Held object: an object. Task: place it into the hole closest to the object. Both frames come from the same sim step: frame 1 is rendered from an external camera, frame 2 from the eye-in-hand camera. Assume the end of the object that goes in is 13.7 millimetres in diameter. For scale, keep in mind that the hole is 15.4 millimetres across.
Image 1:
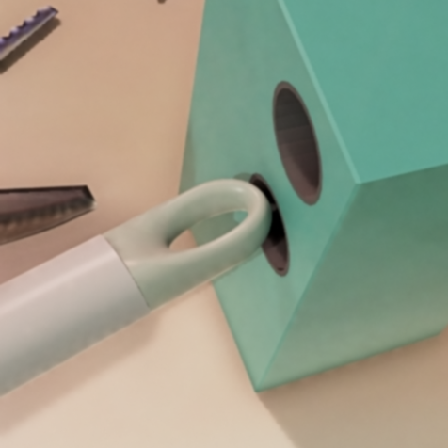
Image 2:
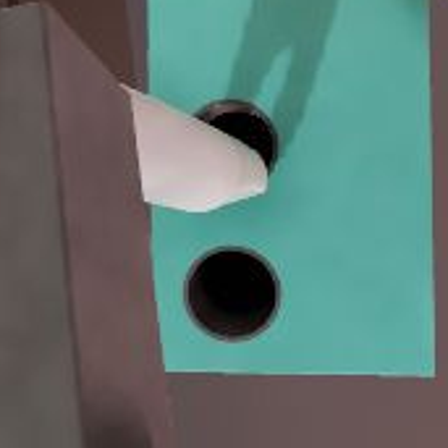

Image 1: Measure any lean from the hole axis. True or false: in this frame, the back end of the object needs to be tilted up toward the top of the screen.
True

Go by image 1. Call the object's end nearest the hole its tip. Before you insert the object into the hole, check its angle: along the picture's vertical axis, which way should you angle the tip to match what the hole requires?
Down

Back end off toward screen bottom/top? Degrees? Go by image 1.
Toward screen bottom, 14°

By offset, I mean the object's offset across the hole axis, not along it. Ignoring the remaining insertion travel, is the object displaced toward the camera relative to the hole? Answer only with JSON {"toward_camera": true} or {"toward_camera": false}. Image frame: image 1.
{"toward_camera": true}

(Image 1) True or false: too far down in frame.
False

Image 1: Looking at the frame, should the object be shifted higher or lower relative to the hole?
Lower
